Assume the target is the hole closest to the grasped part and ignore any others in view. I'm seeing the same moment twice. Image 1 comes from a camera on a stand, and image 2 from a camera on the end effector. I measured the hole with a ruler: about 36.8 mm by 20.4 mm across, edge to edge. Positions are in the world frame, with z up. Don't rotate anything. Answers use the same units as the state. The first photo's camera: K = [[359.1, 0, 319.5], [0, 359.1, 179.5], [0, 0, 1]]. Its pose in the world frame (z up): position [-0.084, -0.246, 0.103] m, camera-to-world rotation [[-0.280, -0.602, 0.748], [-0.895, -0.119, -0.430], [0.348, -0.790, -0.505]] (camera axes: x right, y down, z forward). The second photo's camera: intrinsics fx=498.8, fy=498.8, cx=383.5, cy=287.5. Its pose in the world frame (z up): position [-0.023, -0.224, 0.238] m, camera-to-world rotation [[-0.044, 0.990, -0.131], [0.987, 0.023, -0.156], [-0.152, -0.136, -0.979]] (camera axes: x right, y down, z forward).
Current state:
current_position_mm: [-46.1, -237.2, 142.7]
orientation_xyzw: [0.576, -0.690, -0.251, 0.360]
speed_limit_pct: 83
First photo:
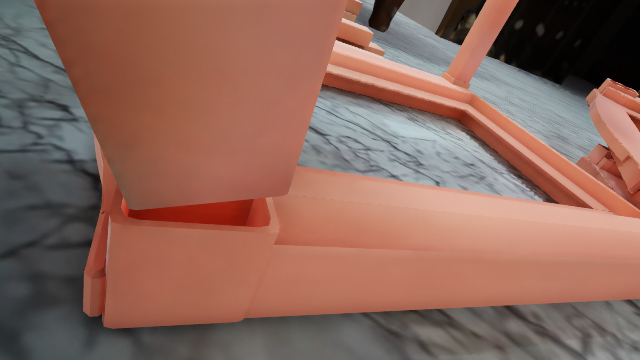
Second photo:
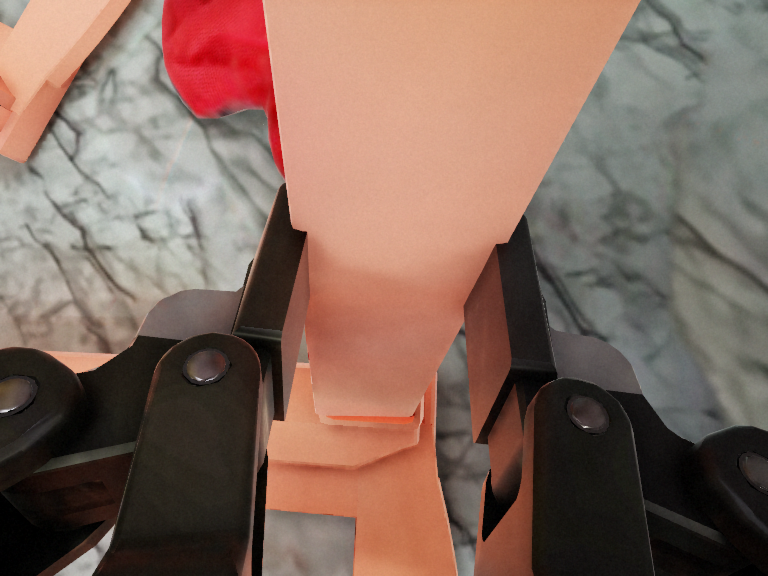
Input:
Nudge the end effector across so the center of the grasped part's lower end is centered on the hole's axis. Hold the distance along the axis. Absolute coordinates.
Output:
[-42.8, -237.5, 142.7]
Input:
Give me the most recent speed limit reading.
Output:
83%
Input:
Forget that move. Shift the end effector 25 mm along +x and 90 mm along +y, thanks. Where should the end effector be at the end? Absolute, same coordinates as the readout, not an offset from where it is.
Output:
[-21.1, -147.2, 142.7]
